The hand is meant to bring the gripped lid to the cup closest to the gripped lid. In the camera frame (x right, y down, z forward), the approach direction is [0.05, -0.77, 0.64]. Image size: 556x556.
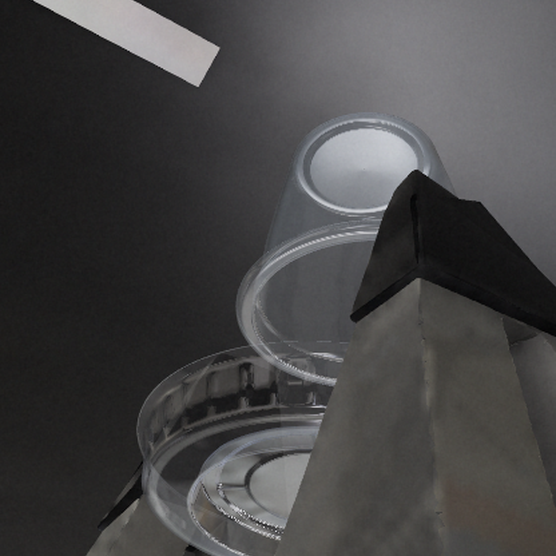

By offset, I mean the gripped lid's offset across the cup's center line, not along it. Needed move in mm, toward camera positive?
-15.4 mm
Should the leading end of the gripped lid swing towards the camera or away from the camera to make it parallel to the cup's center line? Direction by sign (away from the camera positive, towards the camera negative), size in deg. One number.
-2
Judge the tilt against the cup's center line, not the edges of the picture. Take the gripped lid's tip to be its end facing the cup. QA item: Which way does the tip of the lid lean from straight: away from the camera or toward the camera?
The tip leans 2° away from the camera.
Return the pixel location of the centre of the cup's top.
(371, 319)
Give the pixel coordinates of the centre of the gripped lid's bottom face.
(326, 456)
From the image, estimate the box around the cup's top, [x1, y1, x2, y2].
[235, 228, 510, 391]
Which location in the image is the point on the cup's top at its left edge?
(234, 323)
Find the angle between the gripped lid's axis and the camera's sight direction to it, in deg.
61°
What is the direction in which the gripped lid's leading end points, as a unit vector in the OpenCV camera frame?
[0.10, -0.74, 0.66]
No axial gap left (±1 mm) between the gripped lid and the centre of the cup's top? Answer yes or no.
No
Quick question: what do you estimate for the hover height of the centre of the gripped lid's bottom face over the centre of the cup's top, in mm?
31.9 mm
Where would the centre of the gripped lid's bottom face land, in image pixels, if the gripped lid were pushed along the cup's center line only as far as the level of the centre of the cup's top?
(324, 258)
